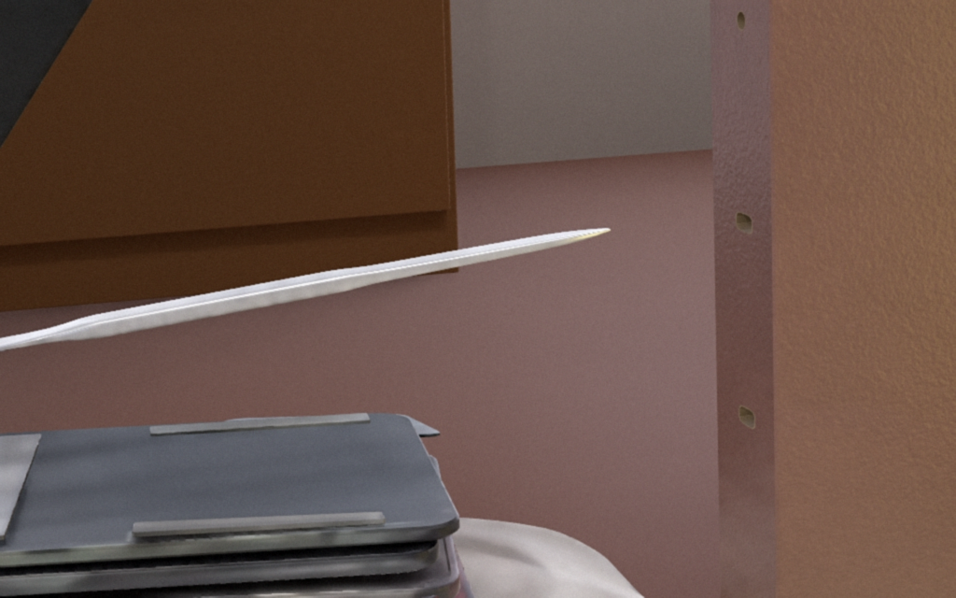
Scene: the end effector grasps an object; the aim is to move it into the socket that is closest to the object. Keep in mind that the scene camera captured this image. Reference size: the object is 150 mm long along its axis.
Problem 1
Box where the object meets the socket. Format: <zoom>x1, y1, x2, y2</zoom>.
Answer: <zoom>460, 70, 790, 400</zoom>
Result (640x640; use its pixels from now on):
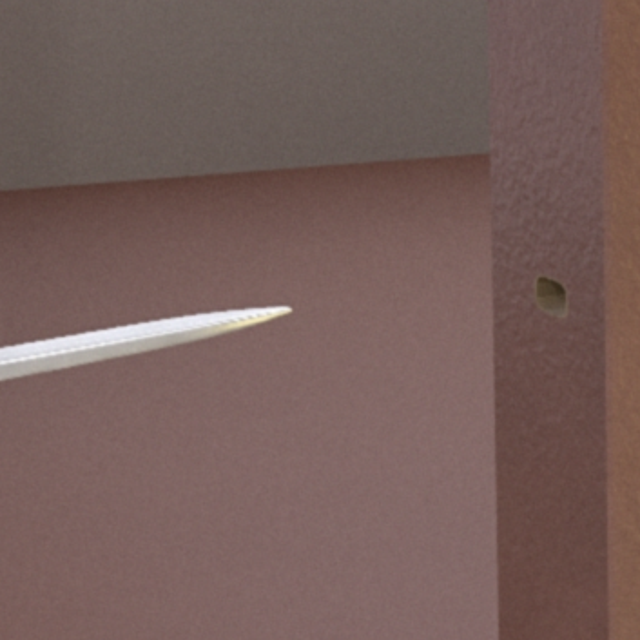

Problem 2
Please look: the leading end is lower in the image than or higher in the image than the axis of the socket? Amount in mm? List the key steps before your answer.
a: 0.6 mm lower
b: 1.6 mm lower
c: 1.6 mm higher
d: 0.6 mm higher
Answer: Leading end at (290, 309), socket at (551, 296)
Gap along the axis ≈ 26.2 mm
Pushed straight in, it lands at (539, 281)
Its miss has a component of 16.5 px up in the image
Scale that way ≈ 10.31 px/mm
Offset = 16.5 / 10.31 = 1.6 mm
Answer: c

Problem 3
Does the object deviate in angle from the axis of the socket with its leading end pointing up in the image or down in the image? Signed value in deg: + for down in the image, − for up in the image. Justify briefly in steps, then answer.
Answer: Leading end at (290, 309)
20 mm back along its center line: (93, 346)
If it were straight, that would be at (94, 332)
The difference has a component of 14.6 px down in the image
At about 10.62 px/mm, that's 14.6 / 10.62 = 1.4 mm
Its back end leans asin(1.4 / 20) = 4° that way, so its leading end points up in the image
Answer: -4

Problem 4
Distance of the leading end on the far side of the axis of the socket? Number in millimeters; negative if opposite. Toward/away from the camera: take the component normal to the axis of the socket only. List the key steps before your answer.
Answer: Leading end at (290, 309), socket at (551, 296)
Gap along the axis ≈ 26.2 mm
Pushed straight in, it lands at (539, 281)
Its miss has a component of 9.9 px away from the camera
Scale that way ≈ 4.39 px/mm
Offset = 9.9 / 4.39 = 2.3 mm
Answer: +2.3

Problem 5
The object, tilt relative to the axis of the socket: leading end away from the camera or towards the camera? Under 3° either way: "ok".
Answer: ok
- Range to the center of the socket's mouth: 45.5 cm
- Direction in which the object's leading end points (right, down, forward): [0.94, -0.18, 0.28]
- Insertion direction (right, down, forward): [0.94, -0.12, 0.32]
